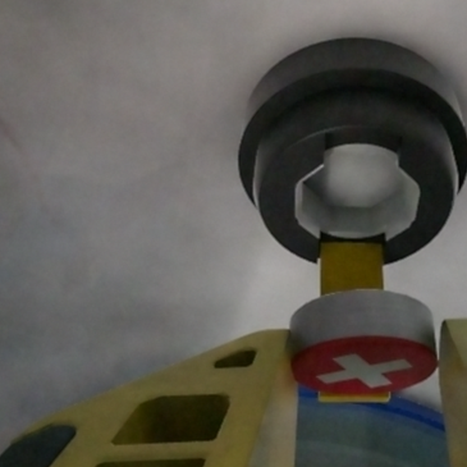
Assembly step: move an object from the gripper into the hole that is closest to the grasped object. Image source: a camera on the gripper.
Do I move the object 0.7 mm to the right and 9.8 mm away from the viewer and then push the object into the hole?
No. Tilt the object's back end 13 deg toward the viewer, pivoting on its leading end. Then make that move, and guide it straight in.
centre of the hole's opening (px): (357, 198)
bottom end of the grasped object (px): (361, 320)
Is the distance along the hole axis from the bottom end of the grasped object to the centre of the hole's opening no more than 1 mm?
no
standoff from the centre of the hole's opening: 38.6 mm
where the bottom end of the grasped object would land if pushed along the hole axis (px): (351, 162)
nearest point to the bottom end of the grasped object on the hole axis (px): (367, 357)
